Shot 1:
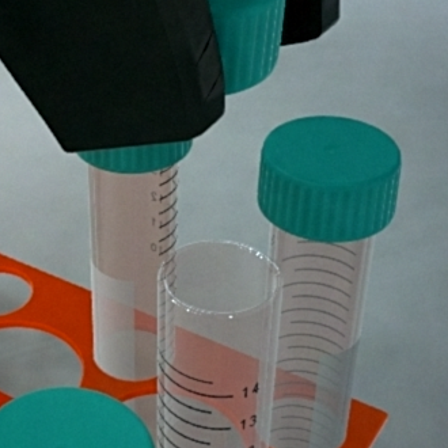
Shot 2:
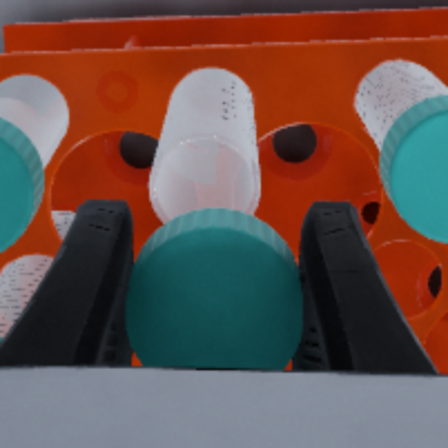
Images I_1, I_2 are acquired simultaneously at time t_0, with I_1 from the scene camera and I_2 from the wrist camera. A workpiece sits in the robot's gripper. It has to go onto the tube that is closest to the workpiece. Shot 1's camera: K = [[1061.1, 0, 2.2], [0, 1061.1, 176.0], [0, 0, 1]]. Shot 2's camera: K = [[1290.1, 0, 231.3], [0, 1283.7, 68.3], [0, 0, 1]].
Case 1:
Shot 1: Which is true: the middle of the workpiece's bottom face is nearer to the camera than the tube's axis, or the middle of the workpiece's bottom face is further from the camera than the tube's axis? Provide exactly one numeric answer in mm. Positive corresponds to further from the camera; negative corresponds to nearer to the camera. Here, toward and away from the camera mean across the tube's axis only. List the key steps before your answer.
Shot 1: leading end at [185, 52], tube at [219, 276]
Shot 2: leading end at [215, 292], tube at [204, 187]
Let g be the gap along the axis, d the offset away from shot 1's camera, and s the offset to the right in shot 1
s ≈ -5.2 mm
In shot 1 it looks 26.3 mm out along the axis: 0.78 g + 0.63 d + 0.01 s = 26.3
In shot 2 it looks 2.4 mm across the axis (right is positive): -0.83 d - 0.56 s = 2.4
Solving: g = 33.3 mm, d = 0.6 mm
Answer: 0.6
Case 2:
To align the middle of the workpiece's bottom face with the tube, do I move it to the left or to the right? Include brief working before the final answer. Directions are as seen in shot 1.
Leading end at [185, 52], tube at [219, 276]
Gap along the axis ≈ 33.5 mm
Pushed straight on, it lands at [180, 271]
Its miss has a component of 39.2 px to the left
Scale that way ≈ 7.49 px/mm
Offset = 39.2 / 7.49 = 5.2 mm
Answer: right
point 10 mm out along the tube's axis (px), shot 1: [222, 217]
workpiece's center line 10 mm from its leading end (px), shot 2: [214, 315]
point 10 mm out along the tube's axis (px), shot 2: [203, 204]
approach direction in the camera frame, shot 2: [0.00, -0.16, 0.99]
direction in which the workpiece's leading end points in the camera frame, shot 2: [0.00, -0.10, 1.00]
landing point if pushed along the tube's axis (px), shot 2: [218, 219]
